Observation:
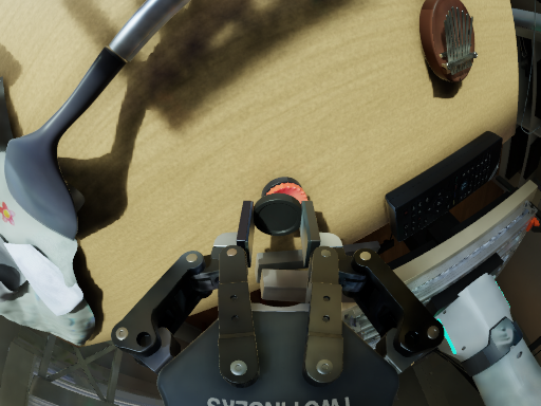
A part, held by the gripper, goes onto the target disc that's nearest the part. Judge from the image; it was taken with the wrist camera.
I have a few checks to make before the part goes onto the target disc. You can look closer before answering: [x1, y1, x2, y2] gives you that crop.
[190, 140, 330, 280]
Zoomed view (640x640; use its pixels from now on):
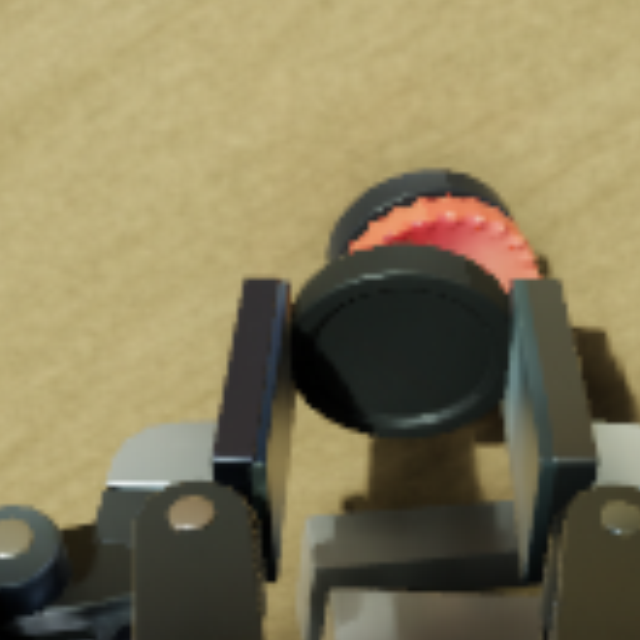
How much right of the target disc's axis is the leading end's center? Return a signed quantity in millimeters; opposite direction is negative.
-7
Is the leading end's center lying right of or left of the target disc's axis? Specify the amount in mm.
Left, 7 mm
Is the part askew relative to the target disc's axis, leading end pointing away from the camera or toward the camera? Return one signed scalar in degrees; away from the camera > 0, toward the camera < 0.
-1
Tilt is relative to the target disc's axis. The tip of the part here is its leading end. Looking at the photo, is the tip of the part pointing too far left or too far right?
It's pointing too far right.
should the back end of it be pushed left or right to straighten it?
right
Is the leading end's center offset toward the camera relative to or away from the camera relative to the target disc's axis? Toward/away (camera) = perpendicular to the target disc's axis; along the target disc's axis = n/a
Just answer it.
Toward
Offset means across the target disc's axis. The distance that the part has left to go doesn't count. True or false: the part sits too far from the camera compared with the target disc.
False
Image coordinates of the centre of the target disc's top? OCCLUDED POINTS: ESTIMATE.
(443,302)
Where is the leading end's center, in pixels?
(402,330)
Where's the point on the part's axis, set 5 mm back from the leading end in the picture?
(402,355)
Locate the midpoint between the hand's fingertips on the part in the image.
(402,334)
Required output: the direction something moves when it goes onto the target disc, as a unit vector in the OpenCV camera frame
[-0.17, -0.59, 0.79]
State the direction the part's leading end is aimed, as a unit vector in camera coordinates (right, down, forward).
[0.02, -0.65, 0.76]
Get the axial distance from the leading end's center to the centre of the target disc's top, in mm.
14 mm
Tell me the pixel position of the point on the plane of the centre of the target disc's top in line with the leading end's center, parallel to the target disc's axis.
(384,273)
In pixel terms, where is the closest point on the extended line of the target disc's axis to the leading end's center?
(465,359)
